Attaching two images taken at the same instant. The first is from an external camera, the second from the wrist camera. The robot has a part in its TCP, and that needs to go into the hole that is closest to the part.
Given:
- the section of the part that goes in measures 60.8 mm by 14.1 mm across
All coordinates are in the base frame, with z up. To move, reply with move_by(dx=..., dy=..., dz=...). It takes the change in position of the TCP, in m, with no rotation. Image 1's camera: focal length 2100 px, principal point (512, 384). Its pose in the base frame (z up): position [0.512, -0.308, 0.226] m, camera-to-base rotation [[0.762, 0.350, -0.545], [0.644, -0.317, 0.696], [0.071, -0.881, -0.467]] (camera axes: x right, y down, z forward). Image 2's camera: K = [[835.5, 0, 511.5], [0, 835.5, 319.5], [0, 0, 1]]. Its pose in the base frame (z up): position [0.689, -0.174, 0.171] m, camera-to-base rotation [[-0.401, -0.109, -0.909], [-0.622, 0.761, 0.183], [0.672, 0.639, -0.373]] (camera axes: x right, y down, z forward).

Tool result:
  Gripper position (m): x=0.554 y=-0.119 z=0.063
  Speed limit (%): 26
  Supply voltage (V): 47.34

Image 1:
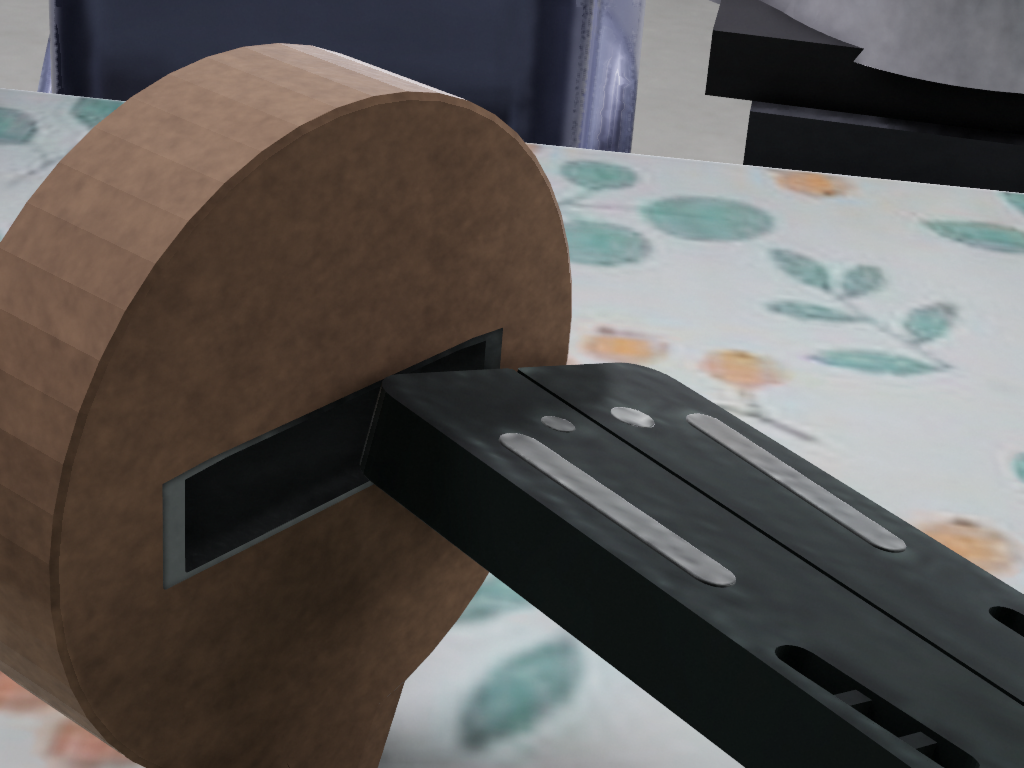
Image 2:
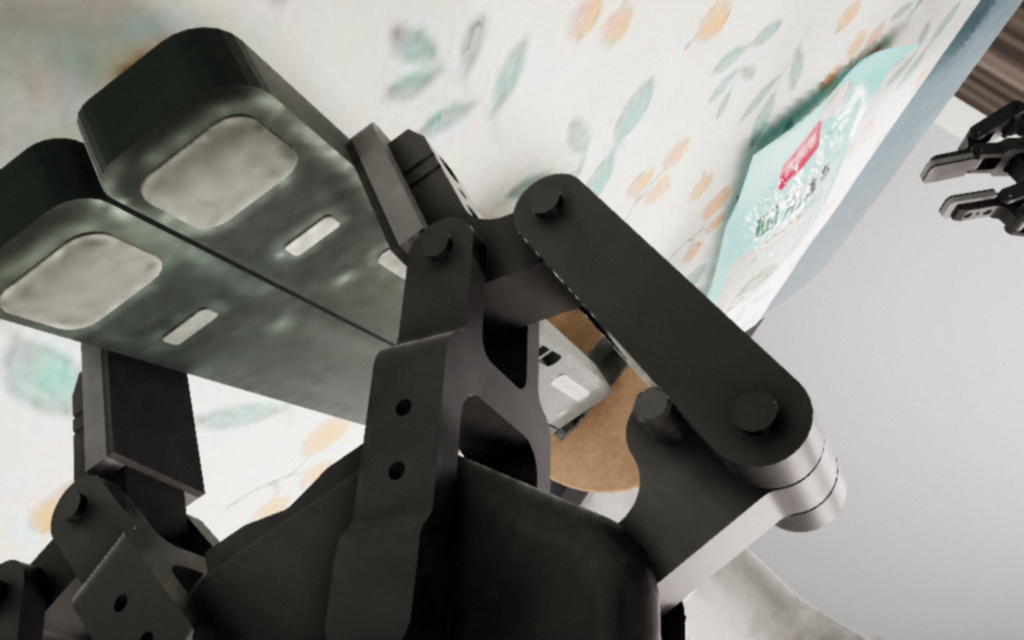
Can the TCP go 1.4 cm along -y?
move_by(dx=0.000, dy=-0.014, dz=0.000)
